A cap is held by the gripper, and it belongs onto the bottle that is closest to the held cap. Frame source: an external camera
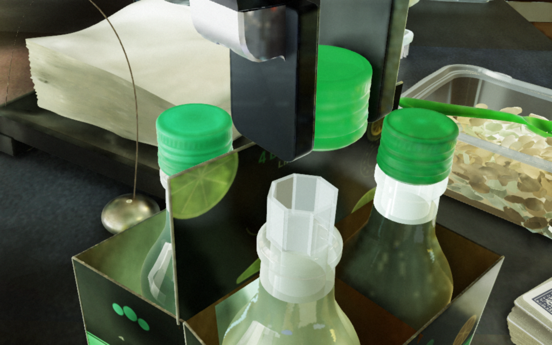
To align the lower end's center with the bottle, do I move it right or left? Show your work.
Lower end at (315, 128), bottle at (303, 193)
Gap along the axis ≈ 20.9 mm
Pushed straight on, it lands at (310, 195)
Its miss has a component of 7.3 px right
Scale that way ≈ 3.64 px/mm
Offset = 7.3 / 3.64 = 2.0 mm
Final answer: left
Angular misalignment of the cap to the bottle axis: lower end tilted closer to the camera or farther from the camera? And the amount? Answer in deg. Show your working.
Lower end at (315, 128)
10 mm back along its center line: (318, 92)
If it were straight, that would be at (318, 92)
The difference has a component of 0.4 px closer to the camera
At about 1.72 px/mm, that's 0.4 / 1.72 = 0.2 mm
Its top leans asin(0.2 / 10) = 1° that way, so its lower end points farther from the camera
Final answer: 1° farther
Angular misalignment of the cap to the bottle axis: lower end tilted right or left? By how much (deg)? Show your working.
Lower end at (315, 128)
10 mm back along its center line: (318, 92)
If it were straight, that would be at (318, 92)
The difference has a component of 0.6 px left
At about 4.09 px/mm, that's 0.6 / 4.09 = 0.1 mm
Its top leans asin(0.1 / 10) = 1° that way, so its lower end points right
Final answer: 1° right
